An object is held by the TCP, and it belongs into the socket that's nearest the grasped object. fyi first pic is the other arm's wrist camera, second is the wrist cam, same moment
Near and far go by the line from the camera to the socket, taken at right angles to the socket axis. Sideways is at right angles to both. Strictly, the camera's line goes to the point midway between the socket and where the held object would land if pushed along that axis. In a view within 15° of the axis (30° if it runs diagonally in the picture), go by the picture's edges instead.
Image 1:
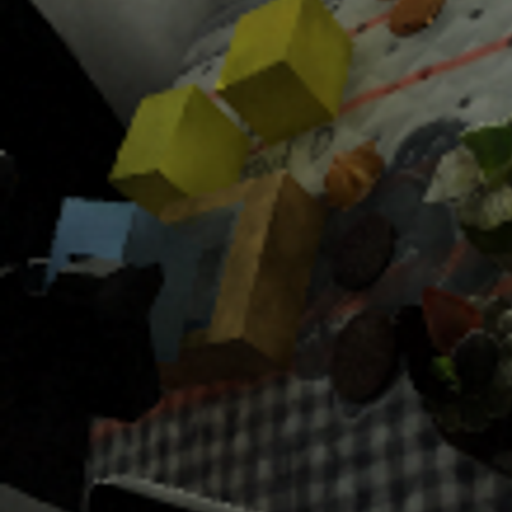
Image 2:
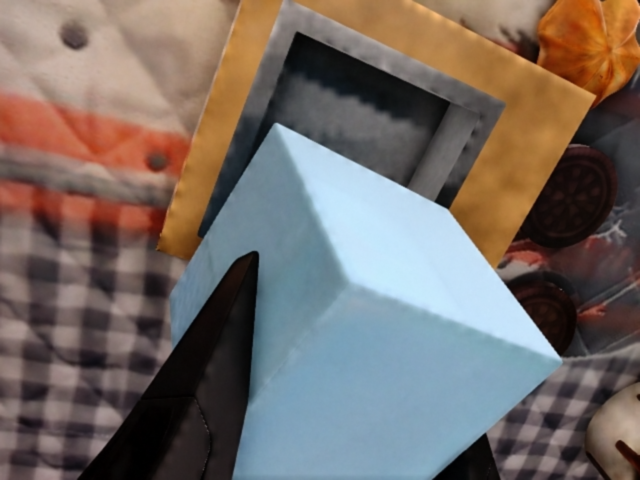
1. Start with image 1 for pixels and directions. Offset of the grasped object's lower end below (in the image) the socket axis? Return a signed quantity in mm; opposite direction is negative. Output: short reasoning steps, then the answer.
Leading end at (151, 300), socket at (186, 271)
Gap along the axis ≈ 15.2 mm
Pushed straight in, it lands at (170, 314)
Its miss has a component of 44.6 px down in the image
Scale that way ≈ 1.85 px/mm
Offset = 44.6 / 1.85 = 24.1 mm
Answer: 24.1
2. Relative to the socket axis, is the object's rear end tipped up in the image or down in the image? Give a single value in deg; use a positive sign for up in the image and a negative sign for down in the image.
-5
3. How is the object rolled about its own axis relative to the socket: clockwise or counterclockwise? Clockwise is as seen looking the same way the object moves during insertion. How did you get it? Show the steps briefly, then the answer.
Across its leading end, its midline runs from (140, 359) to (165, 243)
Matched to the socket, that would run from (145, 359) to (160, 244)
So it's rolled about 8° clockwise
Answer: Clockwise
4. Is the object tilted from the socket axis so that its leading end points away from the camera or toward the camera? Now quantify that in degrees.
Away, 14°
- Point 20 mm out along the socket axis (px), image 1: (163, 253)
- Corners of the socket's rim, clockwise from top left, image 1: (169, 230), (235, 211), (207, 317), (142, 331)
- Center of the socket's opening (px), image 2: (350, 169)
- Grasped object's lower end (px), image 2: (310, 250)
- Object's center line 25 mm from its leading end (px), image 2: (333, 309)
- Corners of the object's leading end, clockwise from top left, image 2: (275, 119), (447, 208), (334, 342), (167, 295)
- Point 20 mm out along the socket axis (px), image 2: (366, 189)
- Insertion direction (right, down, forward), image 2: [-0.16, -0.39, 0.91]
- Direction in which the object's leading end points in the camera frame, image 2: [-0.25, -0.59, 0.77]
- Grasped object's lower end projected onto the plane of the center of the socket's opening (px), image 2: (303, 231)
